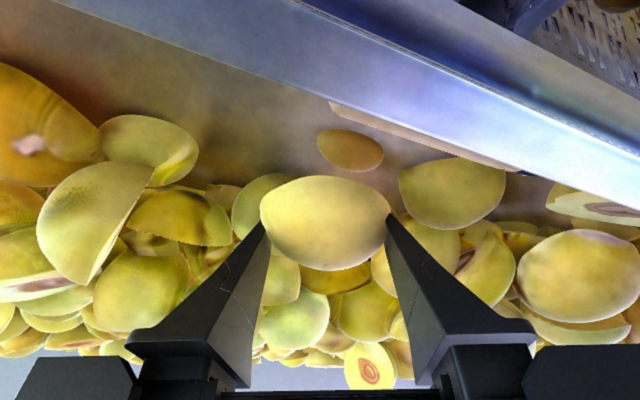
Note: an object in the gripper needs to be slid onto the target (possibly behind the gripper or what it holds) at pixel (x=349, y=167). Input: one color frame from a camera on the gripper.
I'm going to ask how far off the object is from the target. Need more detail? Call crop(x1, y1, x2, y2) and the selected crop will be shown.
crop(230, 120, 420, 310)
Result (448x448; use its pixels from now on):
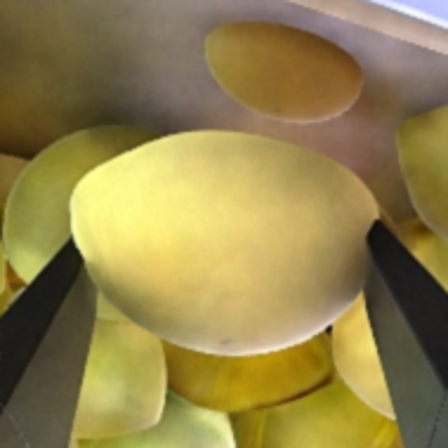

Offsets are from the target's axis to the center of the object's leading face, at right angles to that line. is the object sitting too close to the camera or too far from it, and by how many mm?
too far from the camera, 3.4 mm

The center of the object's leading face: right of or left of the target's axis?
left

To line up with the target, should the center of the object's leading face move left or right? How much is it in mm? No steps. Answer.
right, 10.1 mm

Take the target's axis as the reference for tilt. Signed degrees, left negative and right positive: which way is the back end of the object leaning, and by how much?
+7°

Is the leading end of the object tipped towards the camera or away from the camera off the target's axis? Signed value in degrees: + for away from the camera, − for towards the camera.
13

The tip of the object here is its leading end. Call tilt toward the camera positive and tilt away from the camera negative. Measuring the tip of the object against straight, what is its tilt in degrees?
-13°

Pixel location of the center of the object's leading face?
(227, 221)

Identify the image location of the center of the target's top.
(280, 111)

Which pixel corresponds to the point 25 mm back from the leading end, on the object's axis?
(233, 324)

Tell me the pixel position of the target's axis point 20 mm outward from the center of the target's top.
(275, 190)

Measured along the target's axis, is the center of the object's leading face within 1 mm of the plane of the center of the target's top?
no

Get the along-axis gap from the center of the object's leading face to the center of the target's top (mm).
26.8 mm

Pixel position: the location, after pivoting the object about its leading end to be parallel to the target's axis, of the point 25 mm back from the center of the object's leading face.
(217, 332)

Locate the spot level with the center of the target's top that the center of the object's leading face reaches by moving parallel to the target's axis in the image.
(237, 114)

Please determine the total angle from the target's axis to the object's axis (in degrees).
15 deg
